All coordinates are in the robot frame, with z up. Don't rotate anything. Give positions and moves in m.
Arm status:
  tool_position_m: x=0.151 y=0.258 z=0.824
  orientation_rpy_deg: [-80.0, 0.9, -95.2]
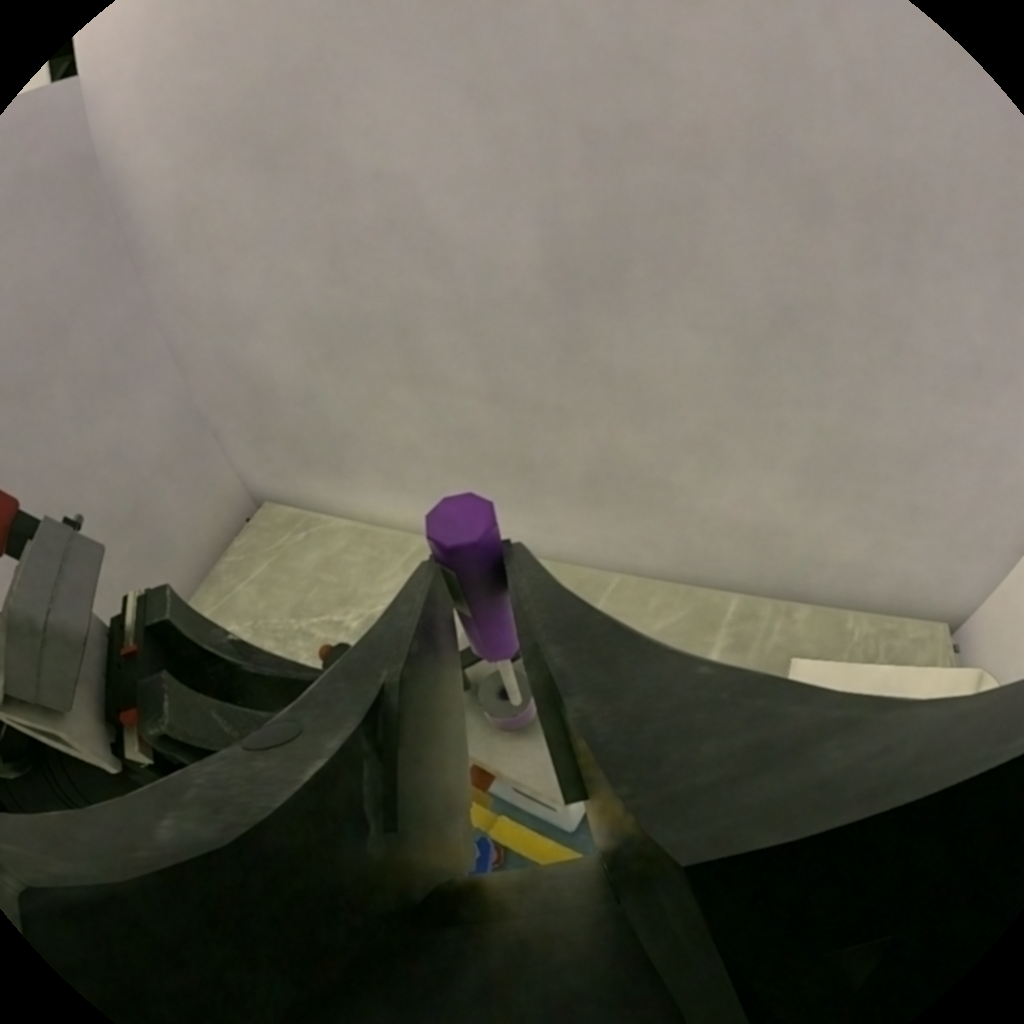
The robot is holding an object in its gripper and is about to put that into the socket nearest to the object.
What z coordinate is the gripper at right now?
0.824

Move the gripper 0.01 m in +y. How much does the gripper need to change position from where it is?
x=0.000 y=0.010 z=0.000
